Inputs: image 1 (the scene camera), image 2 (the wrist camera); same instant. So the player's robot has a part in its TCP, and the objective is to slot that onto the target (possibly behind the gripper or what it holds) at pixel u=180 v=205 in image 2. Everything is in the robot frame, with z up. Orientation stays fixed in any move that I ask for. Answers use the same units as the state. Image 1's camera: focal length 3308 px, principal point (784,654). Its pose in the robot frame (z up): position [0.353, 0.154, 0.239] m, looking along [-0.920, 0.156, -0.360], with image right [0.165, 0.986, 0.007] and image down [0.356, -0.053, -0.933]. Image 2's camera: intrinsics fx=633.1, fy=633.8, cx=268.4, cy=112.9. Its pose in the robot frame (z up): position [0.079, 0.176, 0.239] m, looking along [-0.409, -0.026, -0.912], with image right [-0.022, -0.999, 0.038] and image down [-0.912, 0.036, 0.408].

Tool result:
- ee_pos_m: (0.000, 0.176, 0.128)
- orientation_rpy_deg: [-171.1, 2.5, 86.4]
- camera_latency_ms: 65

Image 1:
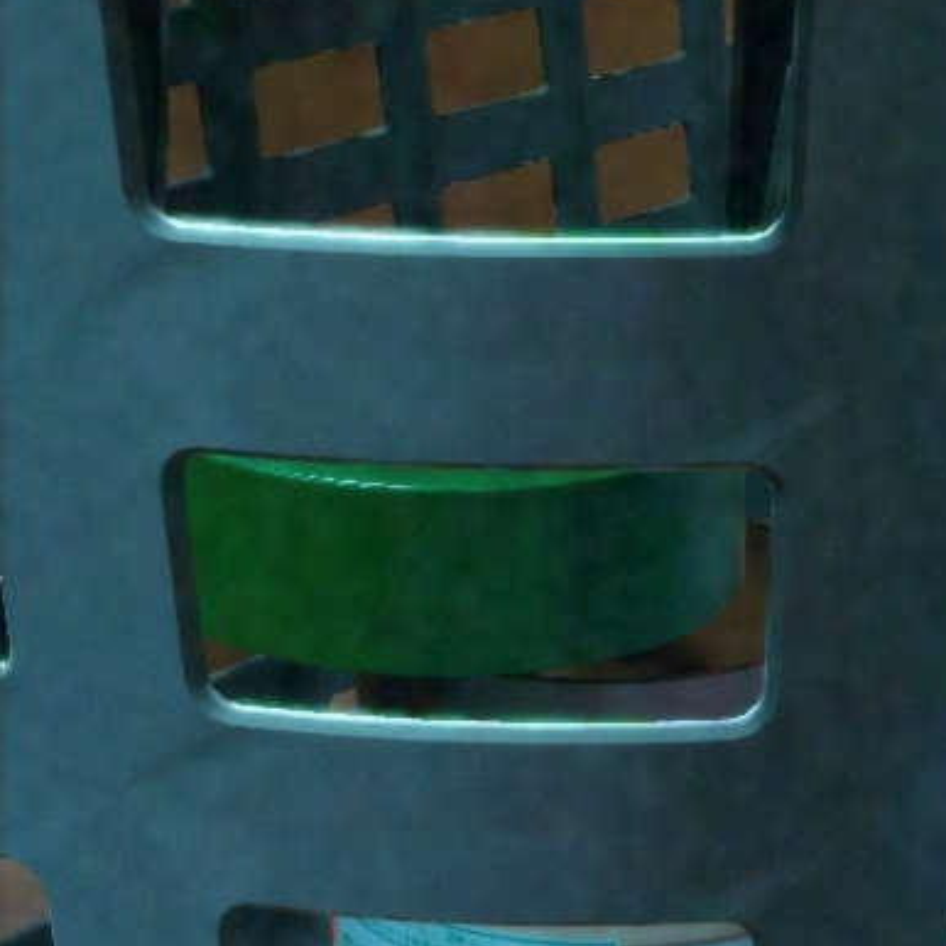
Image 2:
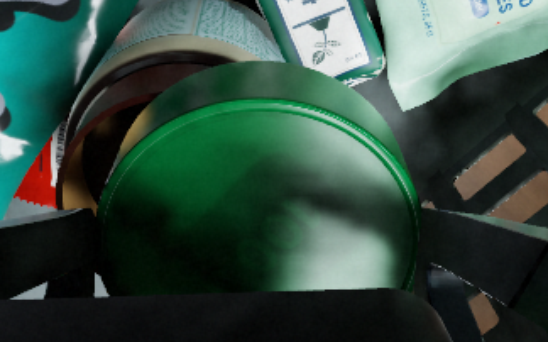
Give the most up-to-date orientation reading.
[-171.1, 2.5, 86.4]
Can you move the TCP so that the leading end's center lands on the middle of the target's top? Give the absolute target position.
(-0.004, 0.195, 0.123)
